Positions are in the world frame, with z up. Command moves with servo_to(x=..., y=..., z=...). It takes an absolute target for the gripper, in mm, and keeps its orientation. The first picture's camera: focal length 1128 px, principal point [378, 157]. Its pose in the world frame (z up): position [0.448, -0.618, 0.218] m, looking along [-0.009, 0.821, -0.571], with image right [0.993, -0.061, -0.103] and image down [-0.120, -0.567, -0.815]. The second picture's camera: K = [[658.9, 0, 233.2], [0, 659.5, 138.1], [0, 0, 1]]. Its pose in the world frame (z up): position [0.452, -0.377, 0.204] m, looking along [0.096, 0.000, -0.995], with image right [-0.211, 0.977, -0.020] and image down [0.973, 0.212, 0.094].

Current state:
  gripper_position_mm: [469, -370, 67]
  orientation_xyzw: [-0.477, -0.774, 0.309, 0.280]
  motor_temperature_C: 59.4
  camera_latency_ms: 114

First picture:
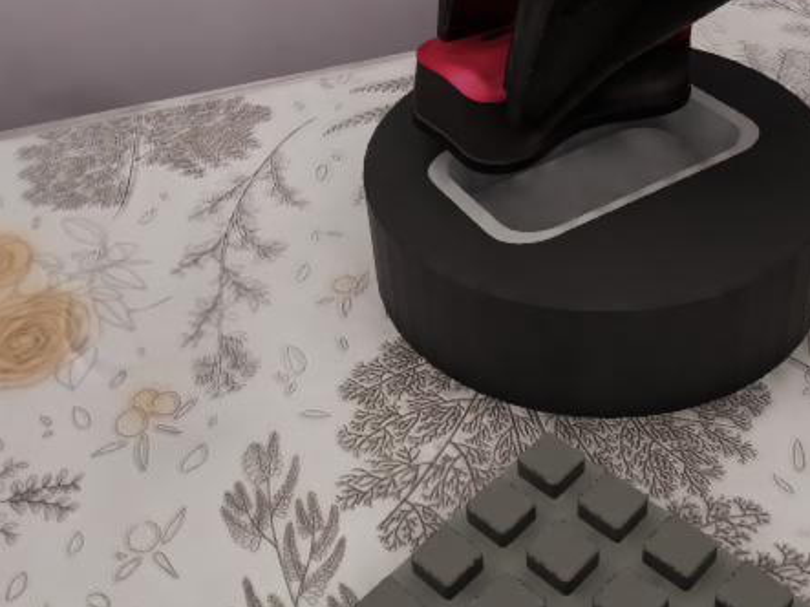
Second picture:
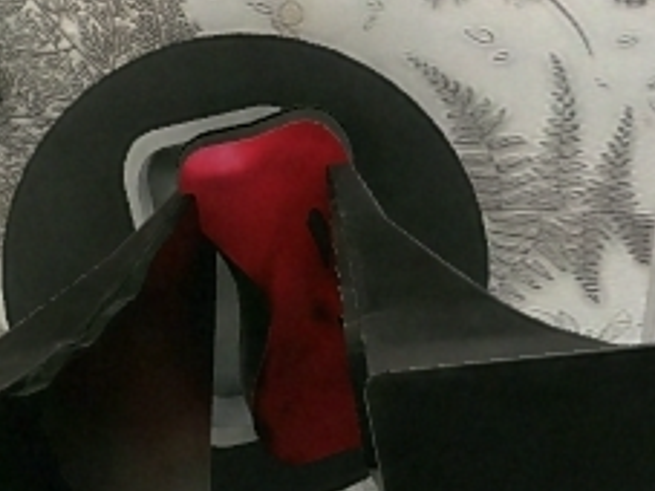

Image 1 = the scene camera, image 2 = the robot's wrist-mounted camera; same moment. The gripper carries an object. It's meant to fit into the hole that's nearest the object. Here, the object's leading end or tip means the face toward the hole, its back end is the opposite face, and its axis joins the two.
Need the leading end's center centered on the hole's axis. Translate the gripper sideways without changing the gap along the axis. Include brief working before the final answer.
Now at [469, -370, 67]
Move by [9, -10, 0]
x: 469 + 9 = 478
y: -370 - 10 = -380
z: 67 + 0 = 67
Final answer: servo_to(x=478, y=-380, z=67)
